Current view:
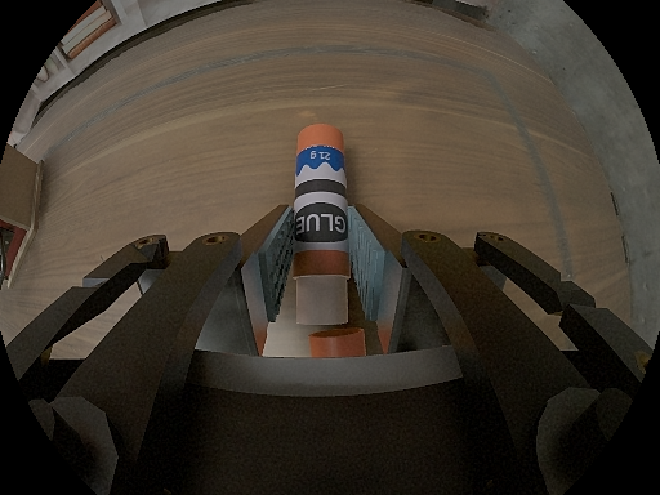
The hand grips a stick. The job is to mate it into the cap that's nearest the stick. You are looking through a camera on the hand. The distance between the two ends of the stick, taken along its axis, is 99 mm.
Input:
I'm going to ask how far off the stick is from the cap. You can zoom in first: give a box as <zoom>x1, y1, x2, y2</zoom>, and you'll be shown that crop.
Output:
<zoom>190, 120, 460, 390</zoom>
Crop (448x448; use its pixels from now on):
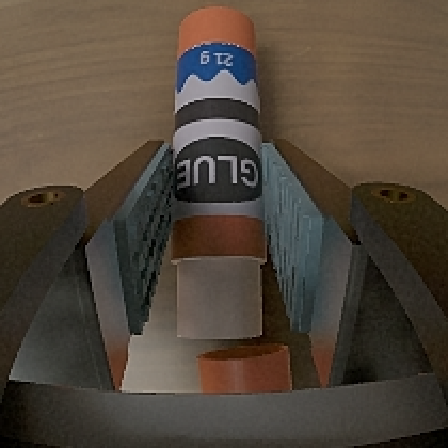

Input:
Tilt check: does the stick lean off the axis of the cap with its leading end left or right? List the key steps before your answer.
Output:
Leading end at (219, 335)
50 mm back along its center line: (217, 159)
If it were straight, that would be at (203, 159)
The difference has a component of 13.6 px right
At about 3.42 px/mm, that's 13.6 / 3.42 = 4.0 mm
Its tail end leans asin(4.0 / 50) = 5° that way, so its leading end points left
Answer: left

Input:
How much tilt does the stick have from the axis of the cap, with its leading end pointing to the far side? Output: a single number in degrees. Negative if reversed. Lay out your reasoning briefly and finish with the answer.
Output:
If it were straight, the stick would be seen about 84° from end-on
It's seen about 85° from end-on
Its tail end leans 85 - 84 = 1° to the far side, so its leading end points to the near side
Answer: -1

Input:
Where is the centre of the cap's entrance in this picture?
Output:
(242, 351)

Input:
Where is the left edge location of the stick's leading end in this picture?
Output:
(178, 335)

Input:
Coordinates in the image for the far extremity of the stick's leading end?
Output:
(220, 332)

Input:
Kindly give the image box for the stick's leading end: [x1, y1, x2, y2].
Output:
[178, 332, 262, 339]

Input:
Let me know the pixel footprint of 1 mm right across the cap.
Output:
3.5

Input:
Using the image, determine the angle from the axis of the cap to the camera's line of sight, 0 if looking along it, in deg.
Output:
82°

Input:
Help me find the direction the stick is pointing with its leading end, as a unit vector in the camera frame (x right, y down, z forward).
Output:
[0.02, 0.97, -0.23]

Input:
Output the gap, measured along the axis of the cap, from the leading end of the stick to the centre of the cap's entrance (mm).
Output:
6.0 mm

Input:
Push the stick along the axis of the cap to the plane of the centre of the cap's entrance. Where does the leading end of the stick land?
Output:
(222, 356)

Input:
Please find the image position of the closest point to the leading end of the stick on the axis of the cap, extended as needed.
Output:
(240, 331)
